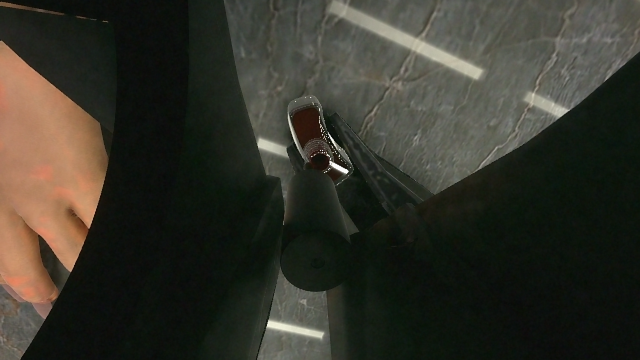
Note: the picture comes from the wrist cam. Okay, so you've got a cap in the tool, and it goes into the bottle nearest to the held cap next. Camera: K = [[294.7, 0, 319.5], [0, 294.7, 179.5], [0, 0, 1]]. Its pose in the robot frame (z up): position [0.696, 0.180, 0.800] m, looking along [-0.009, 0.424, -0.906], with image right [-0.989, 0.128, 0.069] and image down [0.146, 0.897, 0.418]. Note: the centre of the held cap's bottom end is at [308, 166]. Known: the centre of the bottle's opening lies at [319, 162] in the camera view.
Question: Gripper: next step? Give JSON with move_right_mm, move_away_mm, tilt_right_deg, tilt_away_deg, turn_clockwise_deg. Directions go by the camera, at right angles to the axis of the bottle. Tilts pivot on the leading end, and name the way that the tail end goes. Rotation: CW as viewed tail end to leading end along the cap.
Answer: {"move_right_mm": 4.7, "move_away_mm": 0.2, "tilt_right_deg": 0, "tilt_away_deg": 4, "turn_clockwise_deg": 0}

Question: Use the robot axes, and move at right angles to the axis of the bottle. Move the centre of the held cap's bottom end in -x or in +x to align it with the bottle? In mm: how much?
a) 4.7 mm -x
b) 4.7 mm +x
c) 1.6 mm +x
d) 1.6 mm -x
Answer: a

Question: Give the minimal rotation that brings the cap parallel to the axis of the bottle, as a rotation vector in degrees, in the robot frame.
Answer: [-4, 0, 0]

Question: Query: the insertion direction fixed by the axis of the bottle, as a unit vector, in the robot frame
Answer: [0.00, 0.00, -1.00]

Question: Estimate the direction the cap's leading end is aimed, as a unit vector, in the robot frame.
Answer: [0.00, 0.06, -1.00]

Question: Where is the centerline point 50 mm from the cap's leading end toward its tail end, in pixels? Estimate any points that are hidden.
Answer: [314, 233]

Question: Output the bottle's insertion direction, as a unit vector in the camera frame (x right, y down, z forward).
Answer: [-0.07, -0.42, 0.91]

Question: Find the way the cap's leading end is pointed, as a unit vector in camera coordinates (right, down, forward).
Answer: [-0.06, -0.36, 0.93]

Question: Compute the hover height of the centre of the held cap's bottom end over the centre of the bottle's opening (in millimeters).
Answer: 2.6 mm

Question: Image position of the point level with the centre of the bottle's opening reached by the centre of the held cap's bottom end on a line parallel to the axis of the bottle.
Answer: [308, 163]
